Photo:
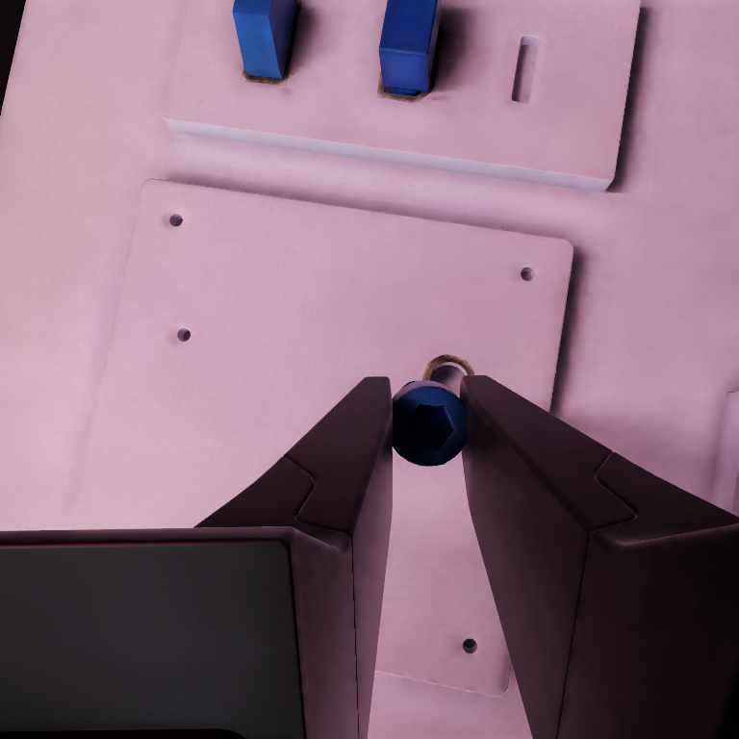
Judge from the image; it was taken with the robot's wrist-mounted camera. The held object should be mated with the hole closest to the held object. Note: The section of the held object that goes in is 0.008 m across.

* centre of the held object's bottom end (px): (417, 401)
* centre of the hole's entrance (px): (449, 380)
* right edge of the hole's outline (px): (468, 380)
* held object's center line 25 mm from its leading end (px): (427, 423)
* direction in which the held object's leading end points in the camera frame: [0.01, -0.09, 1.00]
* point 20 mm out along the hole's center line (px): (452, 373)
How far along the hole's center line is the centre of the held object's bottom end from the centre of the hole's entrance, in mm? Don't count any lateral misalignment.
Unclear from nearly end-on: about 31 to 48 mm. A look from the side would settle it.
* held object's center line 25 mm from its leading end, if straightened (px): (414, 393)
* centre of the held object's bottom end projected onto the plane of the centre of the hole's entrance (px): (419, 407)
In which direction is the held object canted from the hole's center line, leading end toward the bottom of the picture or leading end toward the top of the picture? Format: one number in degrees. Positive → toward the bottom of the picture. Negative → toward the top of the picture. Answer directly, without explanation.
-11
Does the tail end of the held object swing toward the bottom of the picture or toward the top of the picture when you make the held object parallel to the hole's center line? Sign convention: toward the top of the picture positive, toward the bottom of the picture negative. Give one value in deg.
11
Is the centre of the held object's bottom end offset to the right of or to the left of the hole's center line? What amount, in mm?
left, 7.3 mm
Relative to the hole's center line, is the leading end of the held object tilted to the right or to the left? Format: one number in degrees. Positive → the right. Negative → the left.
-5
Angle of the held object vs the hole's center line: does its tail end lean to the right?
yes
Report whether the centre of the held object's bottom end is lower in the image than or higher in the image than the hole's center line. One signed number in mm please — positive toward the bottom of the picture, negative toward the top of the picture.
6.6
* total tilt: 12 degrees
